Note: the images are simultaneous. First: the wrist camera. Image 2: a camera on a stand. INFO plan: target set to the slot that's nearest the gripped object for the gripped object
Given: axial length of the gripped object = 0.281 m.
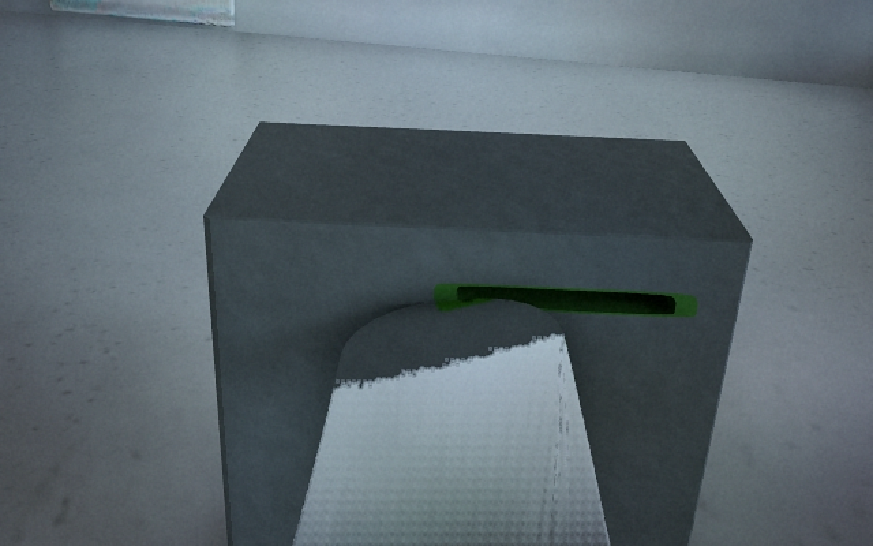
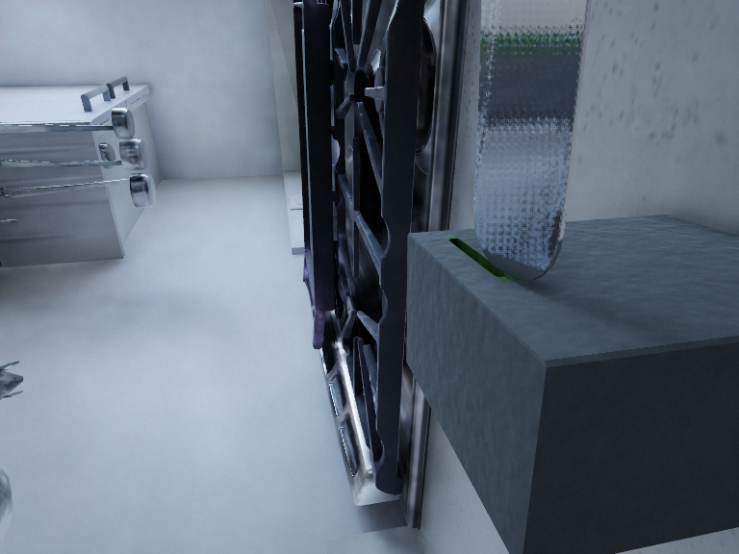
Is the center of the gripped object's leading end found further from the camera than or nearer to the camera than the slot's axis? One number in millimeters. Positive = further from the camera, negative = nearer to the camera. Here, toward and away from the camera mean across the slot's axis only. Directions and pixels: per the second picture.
-13.5
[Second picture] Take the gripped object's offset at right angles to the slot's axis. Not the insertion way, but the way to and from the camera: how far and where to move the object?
13.5 mm farther from the camera
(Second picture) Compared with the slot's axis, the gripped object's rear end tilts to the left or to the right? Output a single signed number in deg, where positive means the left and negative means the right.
0.9
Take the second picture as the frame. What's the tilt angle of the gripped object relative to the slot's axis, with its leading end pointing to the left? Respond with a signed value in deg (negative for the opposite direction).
-0.9
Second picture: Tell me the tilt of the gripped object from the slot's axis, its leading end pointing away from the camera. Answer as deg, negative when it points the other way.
1.1
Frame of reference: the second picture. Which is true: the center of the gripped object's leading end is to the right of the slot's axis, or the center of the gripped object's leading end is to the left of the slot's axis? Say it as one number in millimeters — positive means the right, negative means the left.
7.5
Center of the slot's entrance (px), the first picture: (565, 300)
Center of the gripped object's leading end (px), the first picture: (453, 303)
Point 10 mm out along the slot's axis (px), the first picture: (574, 337)
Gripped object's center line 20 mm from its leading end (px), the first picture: (451, 380)
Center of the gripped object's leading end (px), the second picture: (508, 274)
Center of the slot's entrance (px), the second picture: (474, 255)
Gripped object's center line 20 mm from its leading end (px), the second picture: (514, 178)
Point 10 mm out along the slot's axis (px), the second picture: (477, 214)
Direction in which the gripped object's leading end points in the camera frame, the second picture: [0.04, 0.93, 0.36]
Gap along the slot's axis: 0.6 mm
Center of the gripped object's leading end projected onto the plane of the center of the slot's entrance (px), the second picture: (508, 276)
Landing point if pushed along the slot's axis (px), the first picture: (453, 301)
